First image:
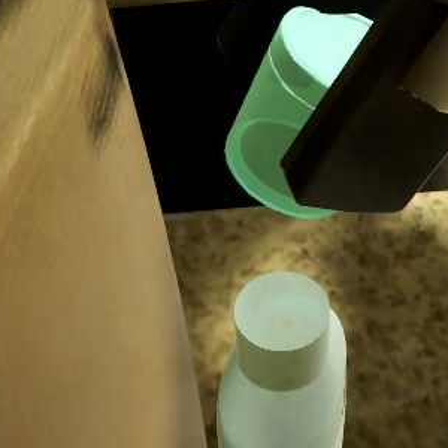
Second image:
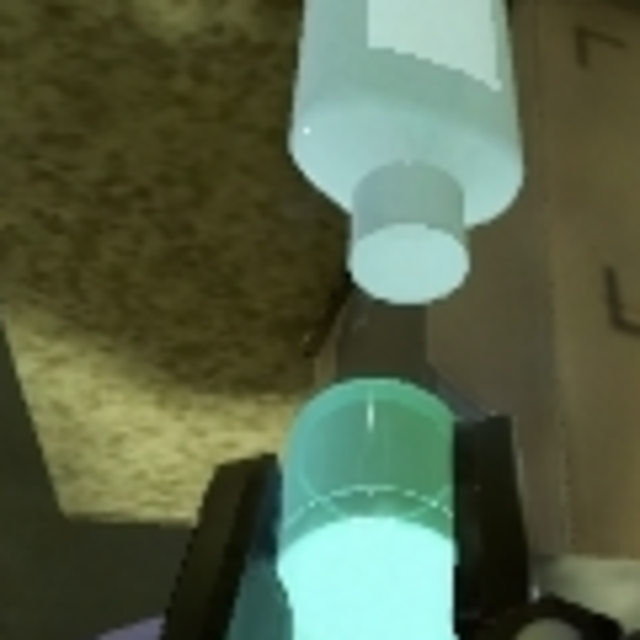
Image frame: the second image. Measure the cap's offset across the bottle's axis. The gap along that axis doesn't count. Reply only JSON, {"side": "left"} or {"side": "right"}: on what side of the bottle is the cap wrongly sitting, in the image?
{"side": "left"}
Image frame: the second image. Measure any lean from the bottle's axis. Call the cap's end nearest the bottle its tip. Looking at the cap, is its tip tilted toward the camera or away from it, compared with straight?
away
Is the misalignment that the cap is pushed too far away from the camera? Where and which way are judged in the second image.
No
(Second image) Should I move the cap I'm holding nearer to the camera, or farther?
I should move it farther.
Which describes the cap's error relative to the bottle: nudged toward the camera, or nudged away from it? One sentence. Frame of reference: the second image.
It's nudged toward the camera.
